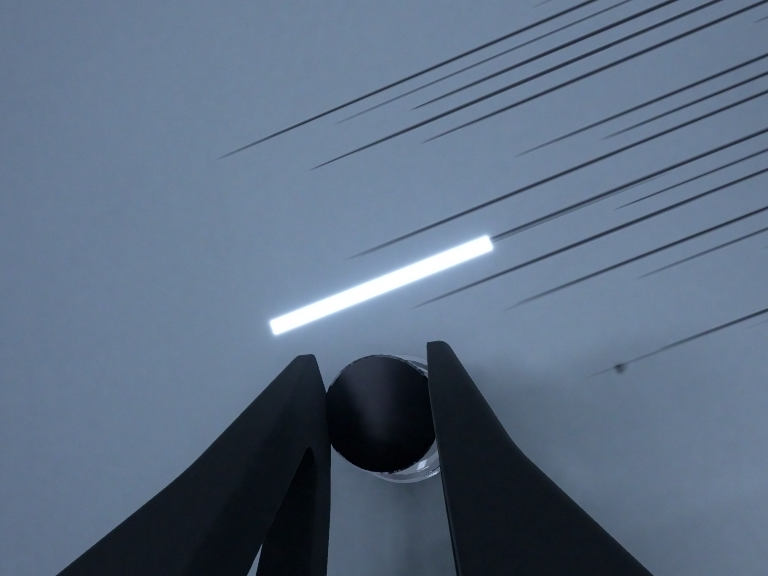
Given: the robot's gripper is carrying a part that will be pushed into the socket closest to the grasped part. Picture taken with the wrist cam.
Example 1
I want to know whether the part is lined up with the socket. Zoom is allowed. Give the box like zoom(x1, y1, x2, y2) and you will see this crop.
zoom(240, 270, 500, 530)
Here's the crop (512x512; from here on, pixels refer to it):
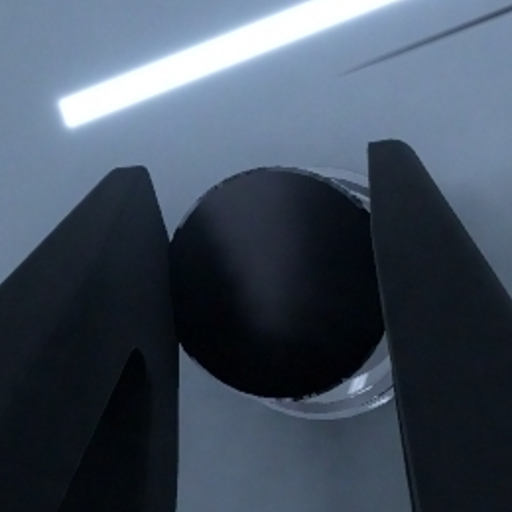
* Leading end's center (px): (280, 278)
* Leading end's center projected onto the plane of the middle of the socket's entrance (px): (310, 247)
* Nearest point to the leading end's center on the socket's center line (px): (285, 345)
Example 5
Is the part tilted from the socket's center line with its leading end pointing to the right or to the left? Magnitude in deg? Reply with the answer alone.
Left, 1 deg
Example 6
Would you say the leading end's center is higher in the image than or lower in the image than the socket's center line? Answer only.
Higher
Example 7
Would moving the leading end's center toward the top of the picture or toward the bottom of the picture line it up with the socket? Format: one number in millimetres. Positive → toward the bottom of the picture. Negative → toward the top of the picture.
6
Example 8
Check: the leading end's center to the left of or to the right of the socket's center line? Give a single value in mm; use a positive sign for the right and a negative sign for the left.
0
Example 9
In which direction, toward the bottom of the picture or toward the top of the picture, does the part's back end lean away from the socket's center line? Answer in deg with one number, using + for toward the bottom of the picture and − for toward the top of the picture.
0
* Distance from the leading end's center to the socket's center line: 6 mm
